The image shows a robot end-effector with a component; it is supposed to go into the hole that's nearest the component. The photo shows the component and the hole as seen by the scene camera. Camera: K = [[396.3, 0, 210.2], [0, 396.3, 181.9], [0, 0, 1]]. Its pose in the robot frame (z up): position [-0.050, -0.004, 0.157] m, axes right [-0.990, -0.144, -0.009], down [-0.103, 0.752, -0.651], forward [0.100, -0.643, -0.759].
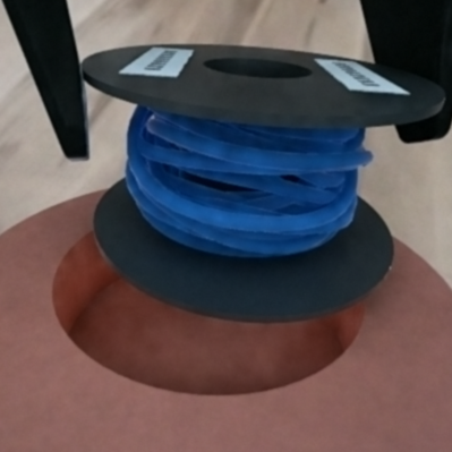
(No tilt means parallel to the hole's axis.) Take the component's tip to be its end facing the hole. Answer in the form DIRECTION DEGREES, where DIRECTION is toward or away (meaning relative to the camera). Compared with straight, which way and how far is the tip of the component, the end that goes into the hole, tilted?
away 3.4

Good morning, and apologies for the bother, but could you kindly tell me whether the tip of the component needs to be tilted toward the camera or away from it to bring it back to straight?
Toward

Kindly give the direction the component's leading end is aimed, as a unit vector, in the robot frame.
[0.01, 0.40, -0.91]

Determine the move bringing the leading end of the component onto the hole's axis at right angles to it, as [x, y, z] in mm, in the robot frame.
[6.4, 6.5, 3.3]

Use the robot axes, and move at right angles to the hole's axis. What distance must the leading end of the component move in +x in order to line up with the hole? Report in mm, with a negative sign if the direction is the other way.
+6

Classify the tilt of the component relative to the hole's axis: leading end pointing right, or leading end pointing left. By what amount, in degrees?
left, 1.0°

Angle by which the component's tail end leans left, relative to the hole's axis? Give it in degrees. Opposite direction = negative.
-1.0

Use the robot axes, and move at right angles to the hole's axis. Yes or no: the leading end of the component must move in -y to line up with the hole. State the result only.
no

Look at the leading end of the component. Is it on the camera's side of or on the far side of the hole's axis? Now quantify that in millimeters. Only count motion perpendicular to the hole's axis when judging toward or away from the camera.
far side, 7 mm

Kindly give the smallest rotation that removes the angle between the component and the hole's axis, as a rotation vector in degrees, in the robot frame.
[3, 1, 1]

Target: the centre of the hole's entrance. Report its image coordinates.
[209, 266]

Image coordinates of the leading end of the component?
[240, 216]

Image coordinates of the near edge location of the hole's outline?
[193, 394]

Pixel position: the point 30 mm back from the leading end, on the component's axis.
[254, 97]

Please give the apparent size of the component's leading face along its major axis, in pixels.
299 px

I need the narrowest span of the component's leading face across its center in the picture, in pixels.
158 px

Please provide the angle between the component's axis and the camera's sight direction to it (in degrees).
59.7°

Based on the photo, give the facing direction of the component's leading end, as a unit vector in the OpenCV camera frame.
[-0.06, 0.90, 0.44]

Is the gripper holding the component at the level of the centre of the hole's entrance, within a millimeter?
no

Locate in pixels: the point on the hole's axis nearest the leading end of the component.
[212, 227]

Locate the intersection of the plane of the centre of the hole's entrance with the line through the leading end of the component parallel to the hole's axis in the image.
[237, 253]

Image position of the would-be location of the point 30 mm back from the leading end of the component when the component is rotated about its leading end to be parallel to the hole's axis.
[251, 95]
